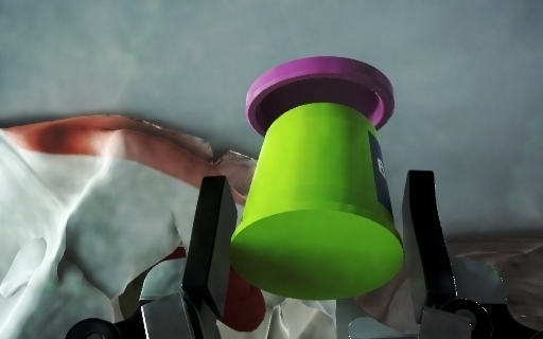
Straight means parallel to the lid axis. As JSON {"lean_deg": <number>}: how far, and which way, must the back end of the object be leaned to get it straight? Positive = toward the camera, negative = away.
{"lean_deg": -15.8}

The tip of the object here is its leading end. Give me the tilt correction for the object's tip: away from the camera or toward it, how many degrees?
Toward the camera, 15.8°
